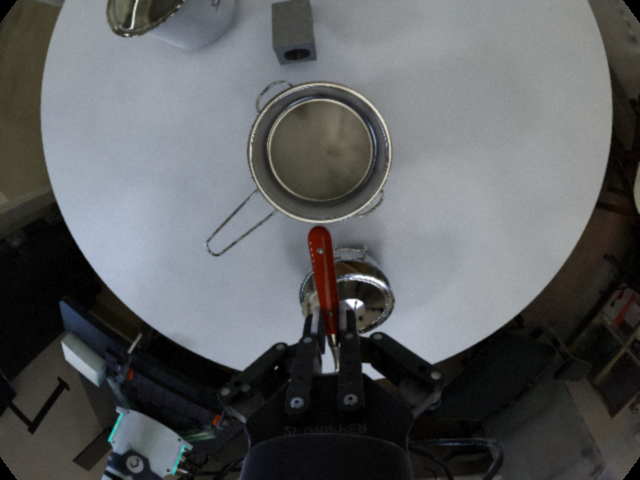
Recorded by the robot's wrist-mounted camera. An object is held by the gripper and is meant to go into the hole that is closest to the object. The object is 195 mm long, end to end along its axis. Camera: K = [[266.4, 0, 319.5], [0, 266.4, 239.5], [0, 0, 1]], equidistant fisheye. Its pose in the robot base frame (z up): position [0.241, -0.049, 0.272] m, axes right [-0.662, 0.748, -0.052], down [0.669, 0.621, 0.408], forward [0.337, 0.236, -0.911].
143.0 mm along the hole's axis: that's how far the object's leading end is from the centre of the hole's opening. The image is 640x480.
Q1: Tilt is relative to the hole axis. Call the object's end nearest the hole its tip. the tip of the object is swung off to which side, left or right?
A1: left
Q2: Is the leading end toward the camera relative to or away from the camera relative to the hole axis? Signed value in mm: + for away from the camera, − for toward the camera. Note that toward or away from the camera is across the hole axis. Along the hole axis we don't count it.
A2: -2
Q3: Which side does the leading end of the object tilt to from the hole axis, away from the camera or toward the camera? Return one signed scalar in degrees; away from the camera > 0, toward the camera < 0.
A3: -4
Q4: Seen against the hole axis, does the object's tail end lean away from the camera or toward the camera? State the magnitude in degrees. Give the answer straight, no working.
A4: Away, 4°
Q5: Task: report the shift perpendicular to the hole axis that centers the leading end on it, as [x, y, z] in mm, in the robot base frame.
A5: [3.7, -2.7, -1.5]
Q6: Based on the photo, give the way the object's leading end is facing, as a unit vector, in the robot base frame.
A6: [-0.61, -0.76, -0.23]
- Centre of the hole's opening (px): (297, 54)
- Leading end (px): (317, 225)
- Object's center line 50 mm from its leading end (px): (327, 289)
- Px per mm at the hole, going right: 1.2
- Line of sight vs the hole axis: 56°
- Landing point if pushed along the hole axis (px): (302, 52)
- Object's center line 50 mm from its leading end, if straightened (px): (323, 291)
